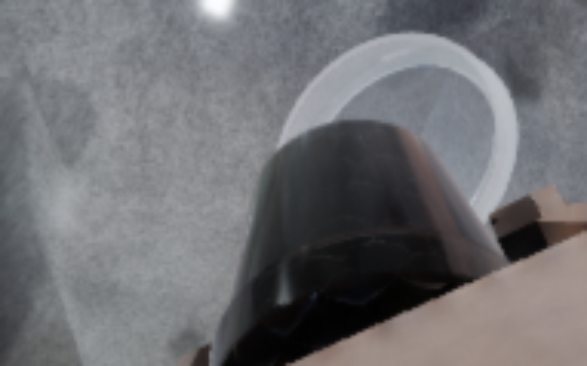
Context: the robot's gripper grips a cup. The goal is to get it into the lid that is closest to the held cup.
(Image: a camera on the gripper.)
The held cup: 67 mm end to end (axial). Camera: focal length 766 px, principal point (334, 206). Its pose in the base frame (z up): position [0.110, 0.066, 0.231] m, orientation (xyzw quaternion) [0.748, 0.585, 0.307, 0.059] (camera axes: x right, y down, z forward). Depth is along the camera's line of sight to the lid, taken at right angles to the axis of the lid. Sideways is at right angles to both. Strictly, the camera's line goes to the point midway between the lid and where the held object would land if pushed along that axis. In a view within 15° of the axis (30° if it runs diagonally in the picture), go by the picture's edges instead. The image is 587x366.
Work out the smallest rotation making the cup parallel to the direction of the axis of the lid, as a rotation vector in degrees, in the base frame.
[-19, -2, 0]
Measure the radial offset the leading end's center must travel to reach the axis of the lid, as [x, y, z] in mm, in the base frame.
[1.7, 21.6, 0.0]
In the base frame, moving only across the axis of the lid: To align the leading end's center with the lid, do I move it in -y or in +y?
+y
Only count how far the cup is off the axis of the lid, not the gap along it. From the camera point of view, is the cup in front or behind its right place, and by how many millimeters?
In front, 13.2 mm
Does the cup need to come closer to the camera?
No.
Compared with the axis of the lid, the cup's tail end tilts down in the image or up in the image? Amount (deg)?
16.6° down
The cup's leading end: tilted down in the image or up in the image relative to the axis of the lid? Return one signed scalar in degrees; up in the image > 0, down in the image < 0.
16.6
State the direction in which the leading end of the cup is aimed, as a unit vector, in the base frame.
[-0.04, 0.32, -0.95]
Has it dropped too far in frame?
Yes
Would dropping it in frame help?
No
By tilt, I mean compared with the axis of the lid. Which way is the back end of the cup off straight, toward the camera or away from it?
Toward the camera, by 8.5°.
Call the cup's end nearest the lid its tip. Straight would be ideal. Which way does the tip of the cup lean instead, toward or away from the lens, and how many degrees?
Away from the lens, 8.5°
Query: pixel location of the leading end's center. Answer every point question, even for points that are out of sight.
(351, 206)
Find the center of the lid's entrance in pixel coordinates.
(411, 172)
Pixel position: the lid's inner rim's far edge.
(467, 230)
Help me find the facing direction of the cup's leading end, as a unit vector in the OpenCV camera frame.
[-0.08, -0.55, 0.83]
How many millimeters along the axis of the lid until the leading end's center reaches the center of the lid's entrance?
8.8 mm
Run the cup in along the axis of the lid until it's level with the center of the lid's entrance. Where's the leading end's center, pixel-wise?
(337, 191)
